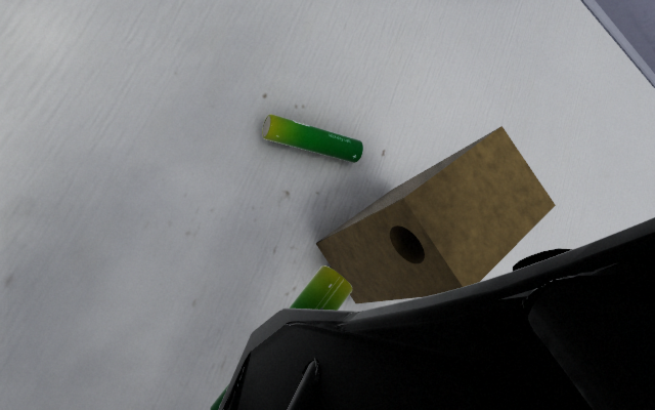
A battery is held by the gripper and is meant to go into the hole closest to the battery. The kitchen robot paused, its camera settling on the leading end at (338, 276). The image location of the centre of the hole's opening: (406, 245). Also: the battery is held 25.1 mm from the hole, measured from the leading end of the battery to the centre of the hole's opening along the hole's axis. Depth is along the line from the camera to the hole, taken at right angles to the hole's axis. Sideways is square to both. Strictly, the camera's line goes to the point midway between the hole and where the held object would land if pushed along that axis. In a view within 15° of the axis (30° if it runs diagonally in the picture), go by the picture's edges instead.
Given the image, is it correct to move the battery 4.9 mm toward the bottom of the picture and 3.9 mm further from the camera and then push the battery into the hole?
Not yet. Tilt the battery's tail end 14° toward the top of the picture and 12° nearer to the camera, pivoting on its leading end. Then make that move, and slide it straight in.
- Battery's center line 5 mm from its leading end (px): (326, 291)
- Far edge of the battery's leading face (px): (335, 278)
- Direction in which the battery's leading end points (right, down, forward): [0.61, -0.73, 0.30]
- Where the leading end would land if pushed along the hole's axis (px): (401, 227)
